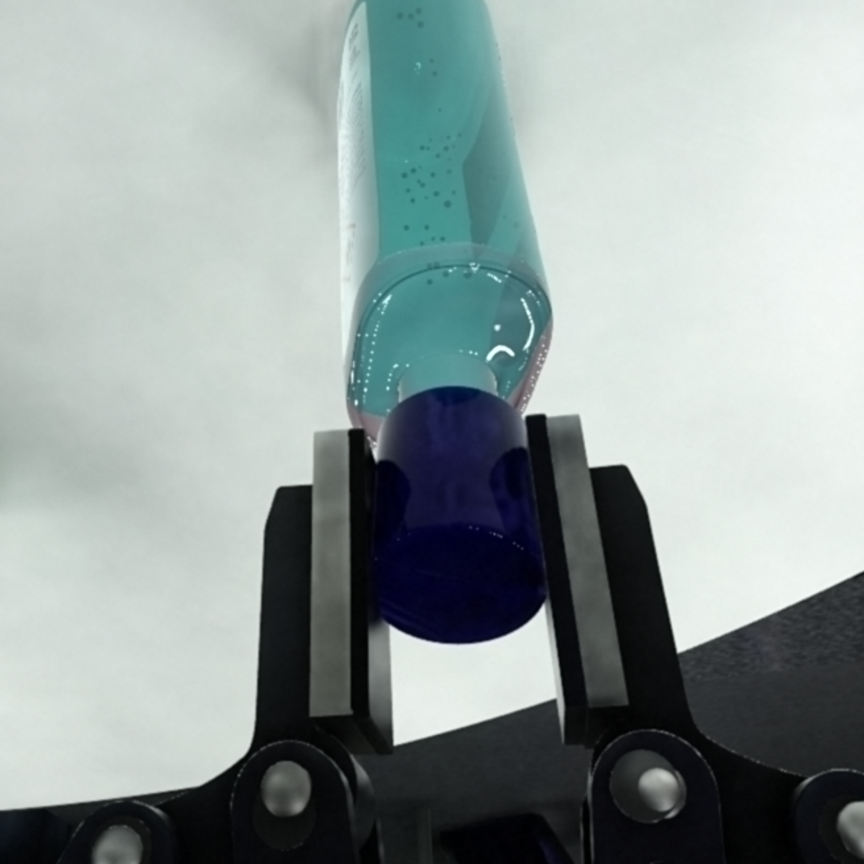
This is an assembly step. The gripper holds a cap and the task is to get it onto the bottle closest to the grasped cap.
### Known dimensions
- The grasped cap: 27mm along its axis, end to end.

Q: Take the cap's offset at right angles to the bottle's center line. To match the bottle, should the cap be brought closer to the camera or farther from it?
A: Farther

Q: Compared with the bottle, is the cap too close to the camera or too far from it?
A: Too close

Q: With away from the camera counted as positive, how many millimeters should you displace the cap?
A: 2.3 mm

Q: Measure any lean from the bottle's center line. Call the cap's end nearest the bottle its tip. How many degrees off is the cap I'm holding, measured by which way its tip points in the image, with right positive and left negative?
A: 3.4°

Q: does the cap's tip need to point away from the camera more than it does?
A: no

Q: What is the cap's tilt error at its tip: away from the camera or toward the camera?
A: The tip is off by 11.8° away from the camera.
